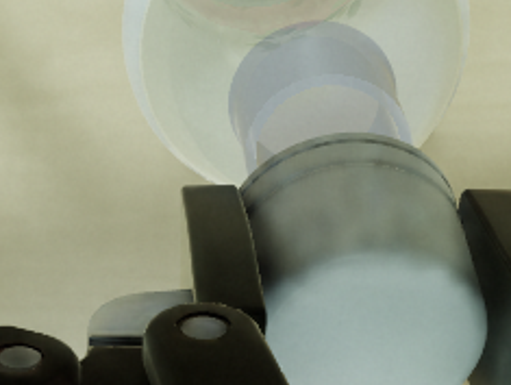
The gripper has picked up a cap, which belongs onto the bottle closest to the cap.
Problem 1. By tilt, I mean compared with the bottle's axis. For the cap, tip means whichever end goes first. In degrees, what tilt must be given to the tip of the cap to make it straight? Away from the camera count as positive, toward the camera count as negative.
+11°
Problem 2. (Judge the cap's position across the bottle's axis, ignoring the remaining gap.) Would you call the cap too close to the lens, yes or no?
No
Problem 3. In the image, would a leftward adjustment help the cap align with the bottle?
No
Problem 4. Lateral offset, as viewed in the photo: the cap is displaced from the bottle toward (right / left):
Left
